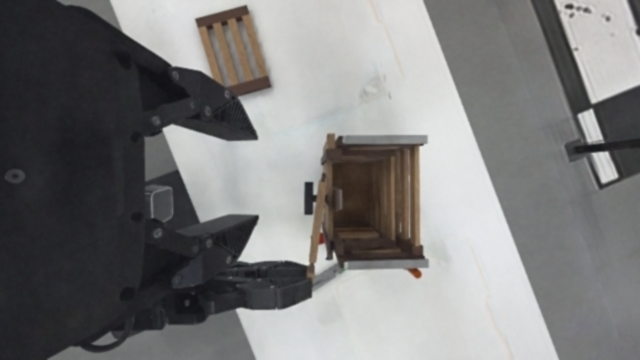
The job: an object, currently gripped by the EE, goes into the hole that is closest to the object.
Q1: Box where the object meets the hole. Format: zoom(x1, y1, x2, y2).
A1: zoom(280, 120, 380, 220)
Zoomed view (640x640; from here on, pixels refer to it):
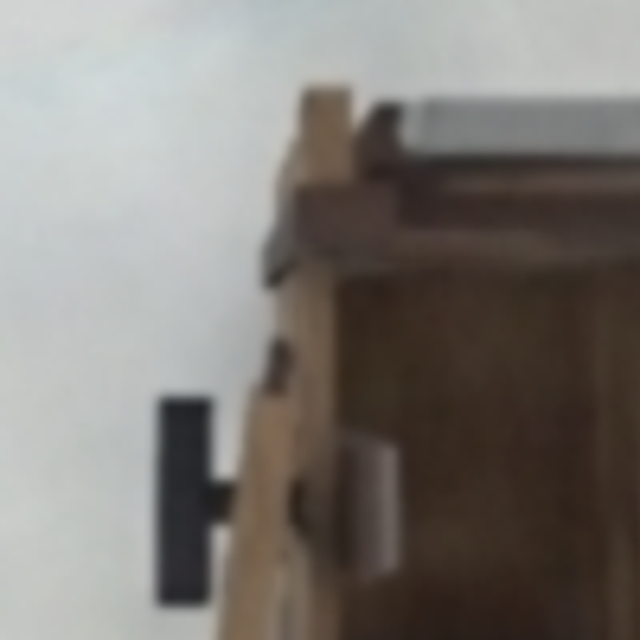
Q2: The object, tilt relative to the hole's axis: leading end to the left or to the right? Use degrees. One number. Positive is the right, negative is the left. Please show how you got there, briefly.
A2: Leading end at [281, 339]
50 mm back along its center line: [247, 593]
If it were straight, that would be at [284, 601]
The difference has a component of 37.5 px to the left
At about 5.2 px/mm, that's 37.5 / 5.2 = 7.2 mm
Its rear end leans asin(7.2 / 50) = 8° that way, so its leading end points to the right
=> 8
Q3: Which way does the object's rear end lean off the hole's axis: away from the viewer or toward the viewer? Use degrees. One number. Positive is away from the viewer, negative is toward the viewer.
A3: 7
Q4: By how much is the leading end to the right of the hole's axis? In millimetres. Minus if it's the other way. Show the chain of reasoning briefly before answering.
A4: Leading end at [281, 339], hole at [326, 250]
Gap along the axis ≈ 17.5 mm
Pushed straight in, it lands at [279, 247]
Its miss has a component of 46.7 px to the left
Scale that way ≈ 5.18 px/mm
Offset = 46.7 / 5.18 = 9.0 mm
=> -9.0
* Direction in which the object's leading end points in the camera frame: [0.13, -0.98, -0.13]
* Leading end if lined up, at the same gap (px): [327, 339]
